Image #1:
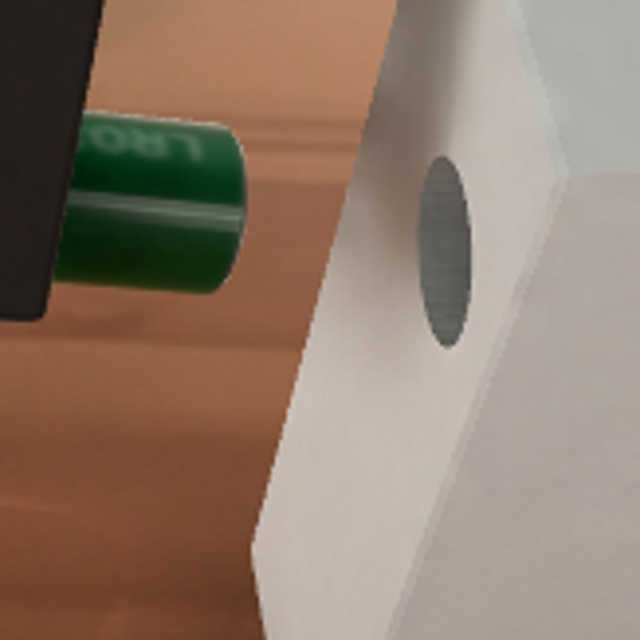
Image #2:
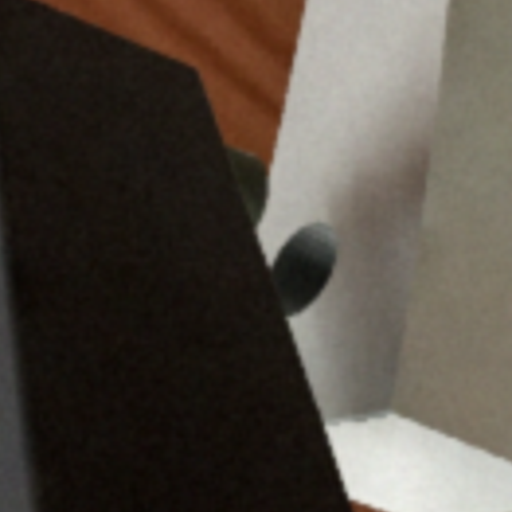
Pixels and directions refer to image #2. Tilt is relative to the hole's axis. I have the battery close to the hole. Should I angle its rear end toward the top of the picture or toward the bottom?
Top

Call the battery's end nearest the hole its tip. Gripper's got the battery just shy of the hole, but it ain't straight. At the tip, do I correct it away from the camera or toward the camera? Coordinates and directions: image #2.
Toward

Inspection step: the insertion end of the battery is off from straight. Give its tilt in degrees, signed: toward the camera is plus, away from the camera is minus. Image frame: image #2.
-5°

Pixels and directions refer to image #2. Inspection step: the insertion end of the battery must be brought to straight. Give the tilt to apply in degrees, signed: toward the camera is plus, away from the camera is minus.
5°

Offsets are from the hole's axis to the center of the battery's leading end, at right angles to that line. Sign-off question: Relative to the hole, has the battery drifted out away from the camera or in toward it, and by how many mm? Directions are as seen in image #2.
In toward the camera, 3.3 mm

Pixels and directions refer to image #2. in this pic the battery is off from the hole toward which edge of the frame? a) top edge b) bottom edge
a
